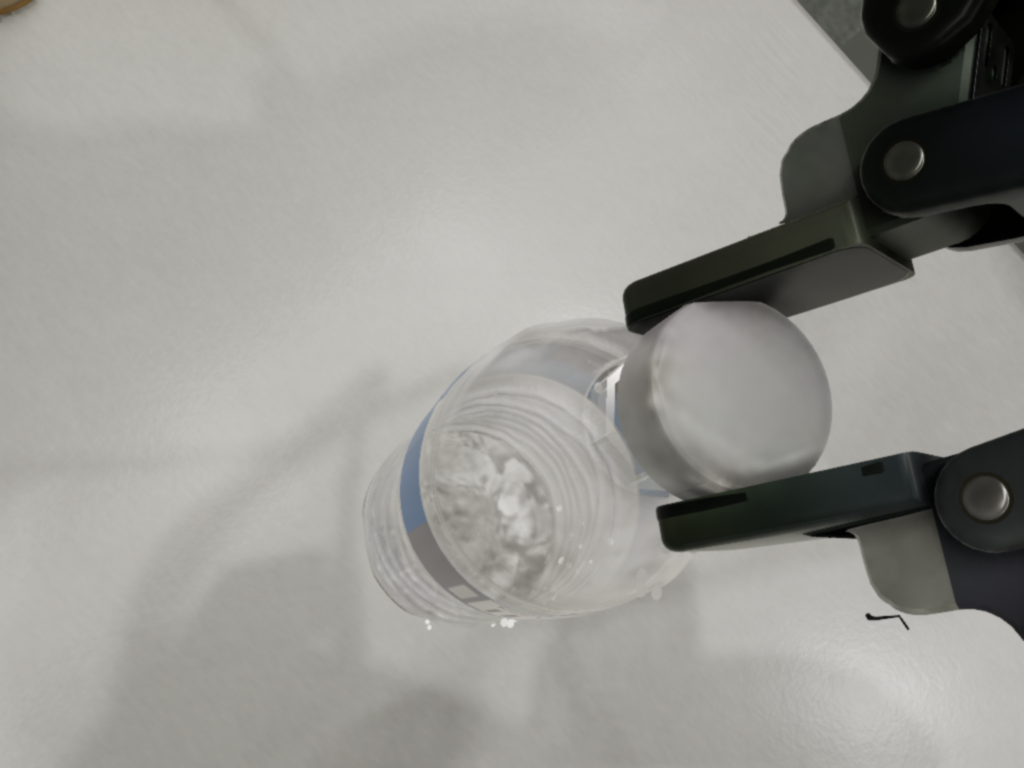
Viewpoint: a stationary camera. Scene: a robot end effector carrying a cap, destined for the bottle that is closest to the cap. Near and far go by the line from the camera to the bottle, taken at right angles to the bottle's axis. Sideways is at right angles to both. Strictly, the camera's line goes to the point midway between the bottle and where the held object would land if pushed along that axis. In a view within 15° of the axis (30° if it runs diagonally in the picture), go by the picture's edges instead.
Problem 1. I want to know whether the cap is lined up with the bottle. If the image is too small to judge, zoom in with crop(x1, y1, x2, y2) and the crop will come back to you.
crop(510, 250, 860, 600)
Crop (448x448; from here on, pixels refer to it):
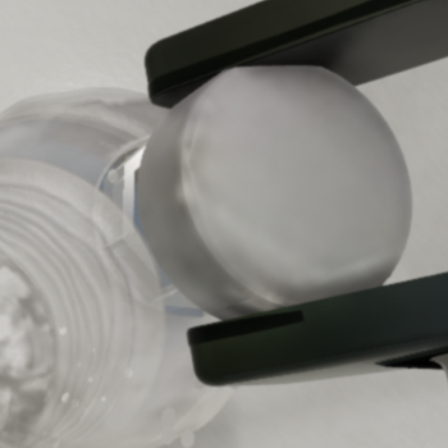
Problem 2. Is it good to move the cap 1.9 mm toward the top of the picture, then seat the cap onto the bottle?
No. Tilt the cap's back end 5° to the near side, pivoting on its leading end. Then make that move, and slide it straight on.
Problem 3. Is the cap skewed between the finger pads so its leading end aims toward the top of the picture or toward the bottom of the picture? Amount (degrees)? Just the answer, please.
0°
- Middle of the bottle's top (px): (207, 210)
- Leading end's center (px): (247, 207)
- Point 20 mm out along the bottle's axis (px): (278, 172)
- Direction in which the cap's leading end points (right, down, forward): [-0.32, 0.27, 0.91]
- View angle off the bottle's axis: 26°
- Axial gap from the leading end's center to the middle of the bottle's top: 11.6 mm
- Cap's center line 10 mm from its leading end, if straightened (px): (286, 188)
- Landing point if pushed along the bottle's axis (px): (209, 226)
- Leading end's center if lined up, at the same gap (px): (246, 189)
